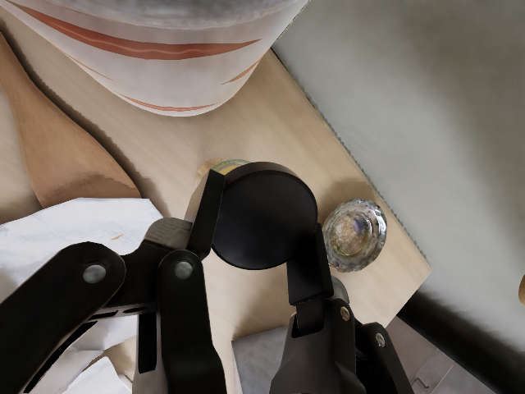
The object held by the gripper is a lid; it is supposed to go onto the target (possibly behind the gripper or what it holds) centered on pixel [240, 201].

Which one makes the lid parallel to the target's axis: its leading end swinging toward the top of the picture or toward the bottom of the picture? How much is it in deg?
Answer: down, 14°

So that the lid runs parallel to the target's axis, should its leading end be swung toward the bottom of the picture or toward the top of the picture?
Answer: down

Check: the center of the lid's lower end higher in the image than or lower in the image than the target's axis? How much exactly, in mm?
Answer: lower, 0.6 mm
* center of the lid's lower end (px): (259, 212)
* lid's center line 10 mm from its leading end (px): (263, 223)
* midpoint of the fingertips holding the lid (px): (260, 204)
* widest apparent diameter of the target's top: 79 px
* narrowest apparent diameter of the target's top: 75 px
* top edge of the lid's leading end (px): (262, 161)
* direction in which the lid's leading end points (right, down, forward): [-0.22, -0.41, 0.89]
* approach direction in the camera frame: [-0.30, -0.18, 0.94]
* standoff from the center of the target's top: 25.4 mm
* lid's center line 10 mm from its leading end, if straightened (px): (265, 218)
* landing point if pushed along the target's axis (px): (246, 202)
